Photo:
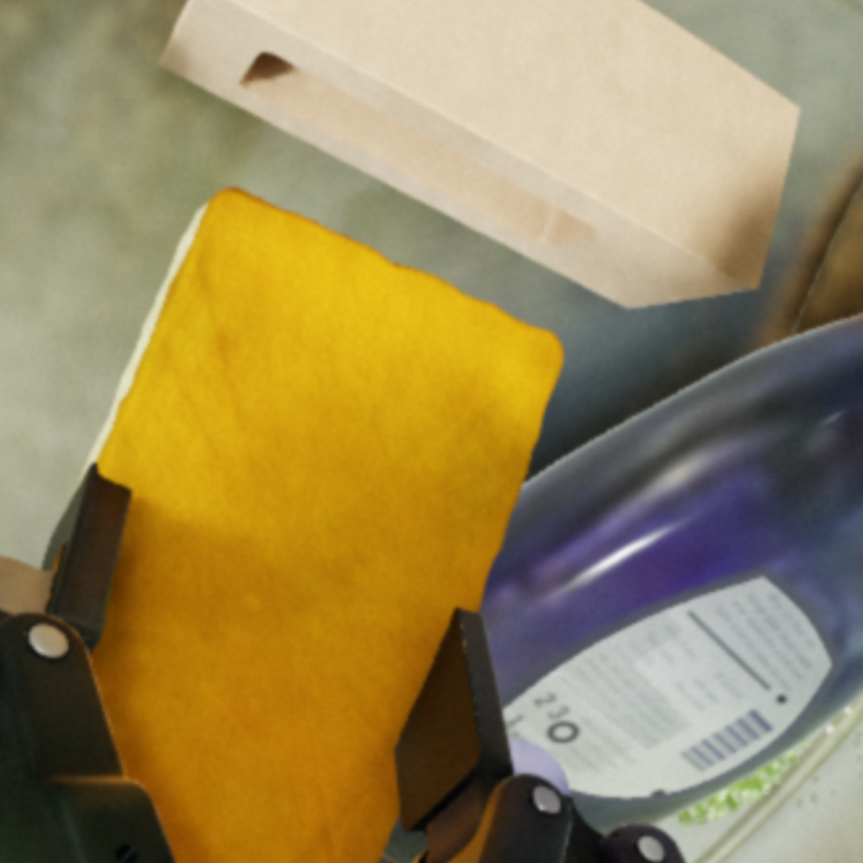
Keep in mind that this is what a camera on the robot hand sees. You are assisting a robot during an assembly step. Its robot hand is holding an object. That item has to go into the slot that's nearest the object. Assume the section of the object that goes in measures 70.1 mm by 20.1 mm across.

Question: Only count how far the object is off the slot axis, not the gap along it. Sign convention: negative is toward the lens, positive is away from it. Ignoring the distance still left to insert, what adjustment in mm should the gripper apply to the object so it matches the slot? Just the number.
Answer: 2.1

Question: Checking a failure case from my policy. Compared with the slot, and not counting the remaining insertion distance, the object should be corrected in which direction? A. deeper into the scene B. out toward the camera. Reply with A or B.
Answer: A

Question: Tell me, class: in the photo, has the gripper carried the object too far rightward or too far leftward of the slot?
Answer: It has carried it too far rightward.

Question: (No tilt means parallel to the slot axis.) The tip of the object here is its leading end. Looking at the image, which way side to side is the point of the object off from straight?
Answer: Left

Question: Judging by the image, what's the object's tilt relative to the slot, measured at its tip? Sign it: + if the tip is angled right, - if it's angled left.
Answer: -1.8°

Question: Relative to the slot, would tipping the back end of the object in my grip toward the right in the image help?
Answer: No
